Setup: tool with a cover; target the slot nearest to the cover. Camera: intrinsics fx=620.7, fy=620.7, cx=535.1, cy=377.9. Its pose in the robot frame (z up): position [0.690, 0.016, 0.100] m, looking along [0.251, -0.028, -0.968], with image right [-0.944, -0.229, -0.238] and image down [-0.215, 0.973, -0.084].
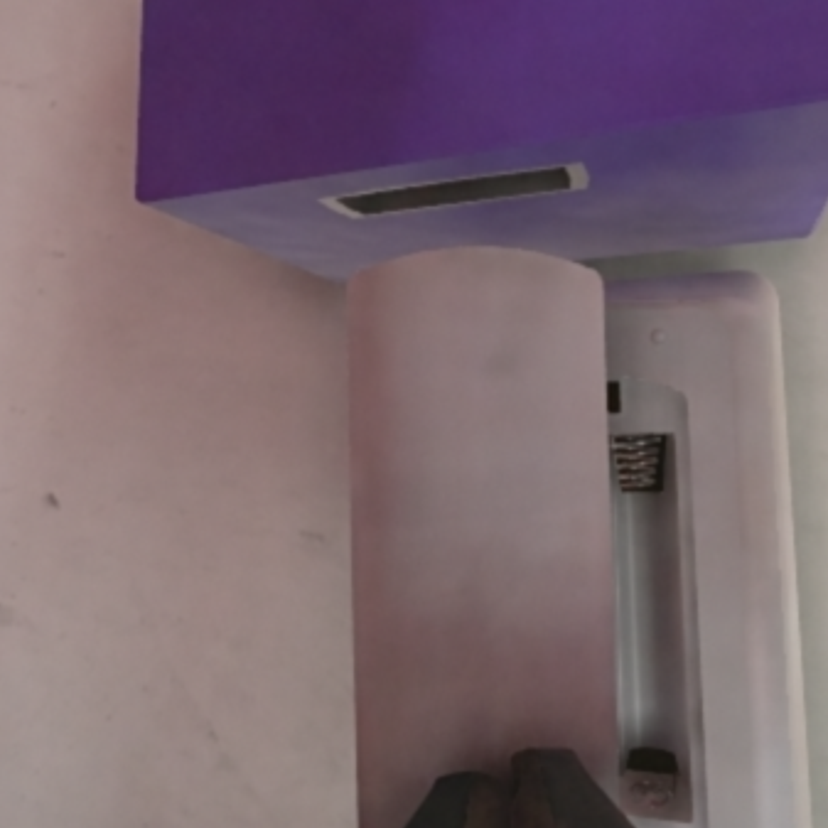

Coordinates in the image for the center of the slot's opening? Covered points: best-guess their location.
[452, 192]
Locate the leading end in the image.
[475, 249]
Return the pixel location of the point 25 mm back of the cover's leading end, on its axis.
[482, 500]
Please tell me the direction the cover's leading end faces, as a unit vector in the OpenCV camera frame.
[-0.03, -1.00, 0.02]
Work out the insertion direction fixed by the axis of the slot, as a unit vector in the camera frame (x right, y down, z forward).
[-0.02, -1.00, 0.09]
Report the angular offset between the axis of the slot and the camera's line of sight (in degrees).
68
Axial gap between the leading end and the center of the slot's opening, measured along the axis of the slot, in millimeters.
10.0 mm
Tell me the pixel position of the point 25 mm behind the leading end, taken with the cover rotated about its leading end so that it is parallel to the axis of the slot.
[479, 503]
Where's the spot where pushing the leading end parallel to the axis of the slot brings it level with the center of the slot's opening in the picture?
[474, 152]
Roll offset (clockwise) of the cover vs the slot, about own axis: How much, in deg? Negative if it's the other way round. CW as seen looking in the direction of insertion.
+19
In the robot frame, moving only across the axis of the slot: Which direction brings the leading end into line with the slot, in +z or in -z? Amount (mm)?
9.1 mm -z
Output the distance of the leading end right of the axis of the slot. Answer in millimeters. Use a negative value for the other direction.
+2.3
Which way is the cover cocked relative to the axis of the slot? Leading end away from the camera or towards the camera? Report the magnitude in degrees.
4 degrees towards
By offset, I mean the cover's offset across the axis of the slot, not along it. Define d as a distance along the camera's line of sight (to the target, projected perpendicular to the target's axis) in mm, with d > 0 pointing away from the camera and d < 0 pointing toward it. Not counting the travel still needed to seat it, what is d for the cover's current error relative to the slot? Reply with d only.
-10.6
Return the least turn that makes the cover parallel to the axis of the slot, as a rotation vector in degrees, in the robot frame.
[4, 1, 1]
